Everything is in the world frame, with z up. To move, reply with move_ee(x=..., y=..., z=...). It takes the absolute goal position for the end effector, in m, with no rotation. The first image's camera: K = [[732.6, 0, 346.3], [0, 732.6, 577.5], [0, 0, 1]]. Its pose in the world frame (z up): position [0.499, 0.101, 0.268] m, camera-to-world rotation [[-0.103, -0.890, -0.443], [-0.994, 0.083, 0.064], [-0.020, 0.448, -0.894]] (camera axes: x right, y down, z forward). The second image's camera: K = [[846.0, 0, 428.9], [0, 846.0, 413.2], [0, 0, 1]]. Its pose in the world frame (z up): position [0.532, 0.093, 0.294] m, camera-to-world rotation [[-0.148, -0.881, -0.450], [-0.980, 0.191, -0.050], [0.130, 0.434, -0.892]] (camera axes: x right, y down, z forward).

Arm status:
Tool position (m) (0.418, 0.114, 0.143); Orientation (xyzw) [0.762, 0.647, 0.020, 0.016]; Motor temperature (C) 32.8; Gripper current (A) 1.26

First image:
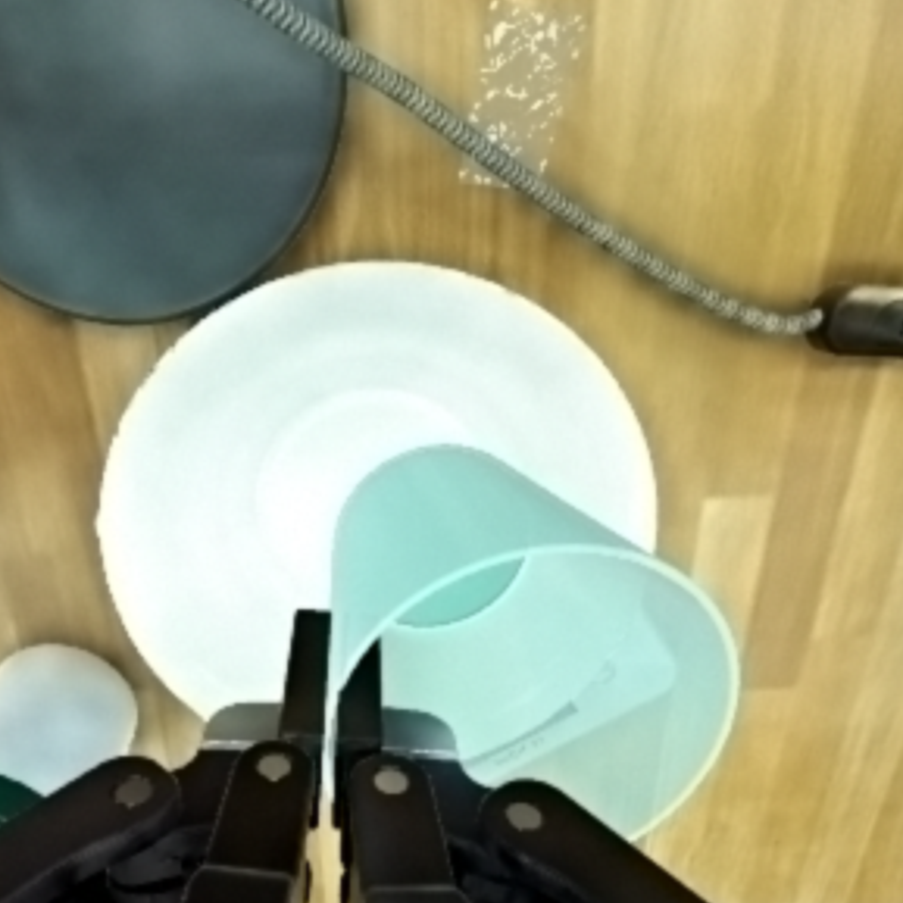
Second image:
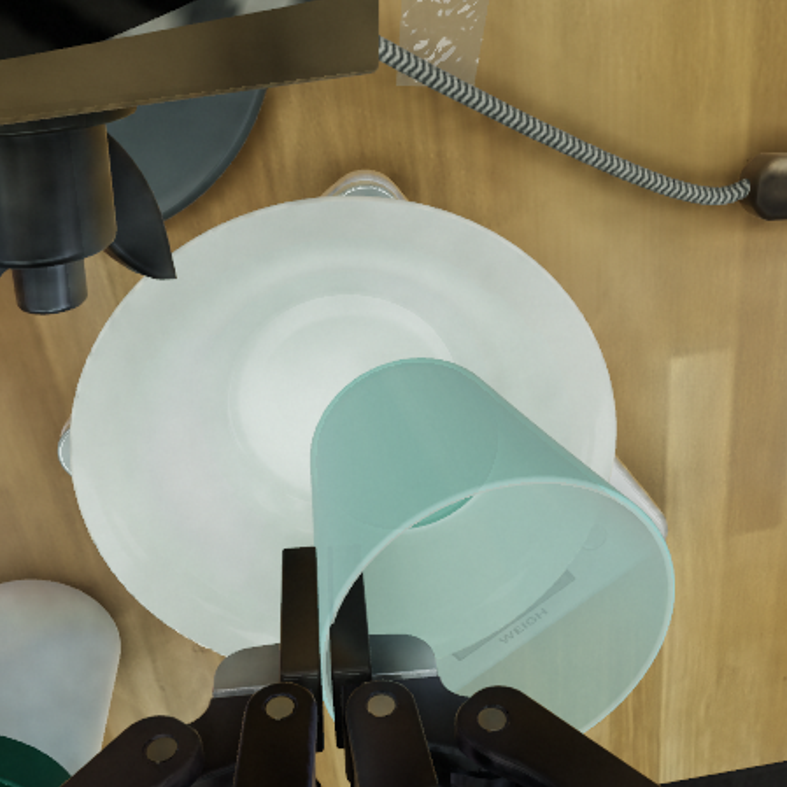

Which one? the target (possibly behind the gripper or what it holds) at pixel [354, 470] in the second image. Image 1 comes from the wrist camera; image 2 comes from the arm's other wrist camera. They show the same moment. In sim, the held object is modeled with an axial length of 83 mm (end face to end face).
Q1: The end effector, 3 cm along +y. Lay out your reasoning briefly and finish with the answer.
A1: Now at (0.418, 0.114, 0.143)
Move by (0.000, 0.030, 0.000)
x: 0.418 + 0.000 = 0.418
y: 0.114 + 0.030 = 0.144
z: 0.143 + 0.000 = 0.143
So: move_ee(x=0.418, y=0.144, z=0.143)

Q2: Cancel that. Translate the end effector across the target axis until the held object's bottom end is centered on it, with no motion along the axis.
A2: move_ee(x=0.412, y=0.131, z=0.143)
